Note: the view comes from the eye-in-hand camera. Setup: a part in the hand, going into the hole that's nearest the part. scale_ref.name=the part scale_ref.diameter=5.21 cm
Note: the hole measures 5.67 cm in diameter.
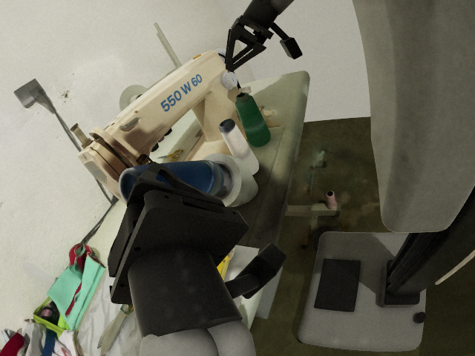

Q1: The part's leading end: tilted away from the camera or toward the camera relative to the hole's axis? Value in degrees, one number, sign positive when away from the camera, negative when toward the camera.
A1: 3.1
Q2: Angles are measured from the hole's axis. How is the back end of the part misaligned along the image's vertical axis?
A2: Tilted down
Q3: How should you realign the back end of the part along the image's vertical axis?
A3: Tilt it up
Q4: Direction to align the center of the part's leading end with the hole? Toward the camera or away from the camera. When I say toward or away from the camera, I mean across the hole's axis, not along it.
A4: away
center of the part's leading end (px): [210, 178]
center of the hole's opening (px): [215, 180]
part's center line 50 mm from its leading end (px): [190, 180]
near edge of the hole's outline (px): [232, 181]
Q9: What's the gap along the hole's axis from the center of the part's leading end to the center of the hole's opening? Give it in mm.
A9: Can't tell exactly from this far: about 8 to 42 mm. A closer look would settle it.
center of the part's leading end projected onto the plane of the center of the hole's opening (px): [219, 178]
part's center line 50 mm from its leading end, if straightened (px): [188, 177]
